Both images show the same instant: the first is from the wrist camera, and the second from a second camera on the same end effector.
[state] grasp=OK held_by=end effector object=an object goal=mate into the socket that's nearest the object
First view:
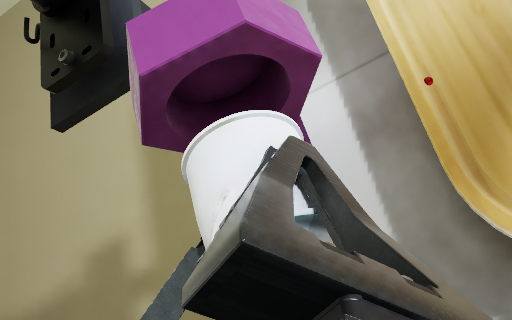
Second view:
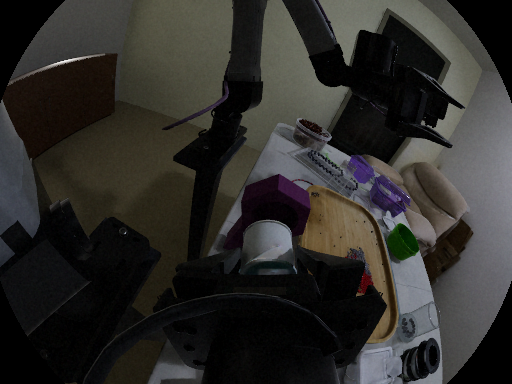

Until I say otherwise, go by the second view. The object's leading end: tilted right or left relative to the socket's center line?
Left
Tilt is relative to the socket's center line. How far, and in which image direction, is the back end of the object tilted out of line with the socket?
5° to the right
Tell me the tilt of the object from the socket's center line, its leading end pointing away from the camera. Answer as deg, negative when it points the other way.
+5
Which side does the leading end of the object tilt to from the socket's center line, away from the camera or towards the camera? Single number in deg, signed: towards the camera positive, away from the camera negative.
-5
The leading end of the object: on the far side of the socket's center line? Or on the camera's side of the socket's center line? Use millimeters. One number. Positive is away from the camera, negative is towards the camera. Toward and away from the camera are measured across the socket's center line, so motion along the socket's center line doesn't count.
+2
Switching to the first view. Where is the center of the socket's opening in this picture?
(230, 102)
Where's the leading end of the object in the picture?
(243, 156)
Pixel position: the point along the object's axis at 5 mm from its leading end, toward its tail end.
(247, 166)
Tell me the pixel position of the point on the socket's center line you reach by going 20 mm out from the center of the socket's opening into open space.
(244, 141)
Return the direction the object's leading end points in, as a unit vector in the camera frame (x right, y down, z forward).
[-0.29, -0.73, 0.61]
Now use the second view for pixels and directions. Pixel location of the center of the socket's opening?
(274, 219)
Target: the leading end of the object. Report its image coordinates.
(267, 237)
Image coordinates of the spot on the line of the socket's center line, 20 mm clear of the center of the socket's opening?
(272, 234)
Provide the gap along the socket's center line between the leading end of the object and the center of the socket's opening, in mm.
23
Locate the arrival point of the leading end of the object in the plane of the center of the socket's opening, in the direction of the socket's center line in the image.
(269, 220)
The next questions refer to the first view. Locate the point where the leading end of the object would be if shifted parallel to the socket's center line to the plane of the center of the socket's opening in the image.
(227, 111)
